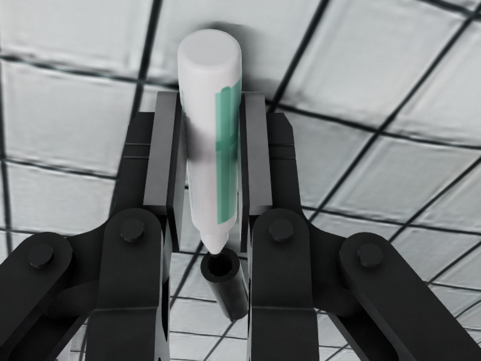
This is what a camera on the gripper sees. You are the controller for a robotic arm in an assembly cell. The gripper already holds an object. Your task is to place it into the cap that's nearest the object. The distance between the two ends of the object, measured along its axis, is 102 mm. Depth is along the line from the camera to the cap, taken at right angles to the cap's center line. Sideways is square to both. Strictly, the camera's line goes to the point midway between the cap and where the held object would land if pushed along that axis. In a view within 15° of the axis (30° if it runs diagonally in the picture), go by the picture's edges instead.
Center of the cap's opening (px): (219, 264)
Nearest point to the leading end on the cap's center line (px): (215, 252)
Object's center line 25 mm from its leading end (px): (214, 219)

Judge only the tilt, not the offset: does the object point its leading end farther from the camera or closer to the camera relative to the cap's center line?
Farther
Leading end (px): (215, 252)
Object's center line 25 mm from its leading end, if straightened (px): (201, 218)
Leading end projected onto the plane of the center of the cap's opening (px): (219, 264)
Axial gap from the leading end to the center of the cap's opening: 9.9 mm
